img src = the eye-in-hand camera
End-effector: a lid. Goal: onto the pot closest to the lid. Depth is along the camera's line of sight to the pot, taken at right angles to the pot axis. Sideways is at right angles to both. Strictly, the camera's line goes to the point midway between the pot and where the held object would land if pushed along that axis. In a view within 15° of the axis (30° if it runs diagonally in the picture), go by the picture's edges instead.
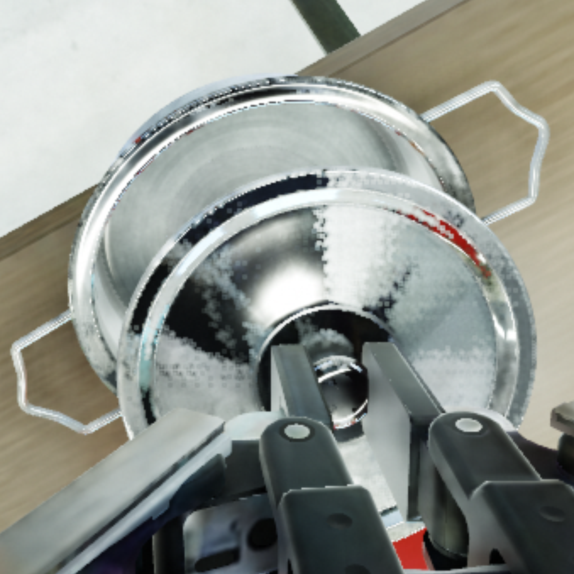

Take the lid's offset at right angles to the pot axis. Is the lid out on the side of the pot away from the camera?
Yes

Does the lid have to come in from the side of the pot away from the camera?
Yes

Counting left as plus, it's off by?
-0.9 mm

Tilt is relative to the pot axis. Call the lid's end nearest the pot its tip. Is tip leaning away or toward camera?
away
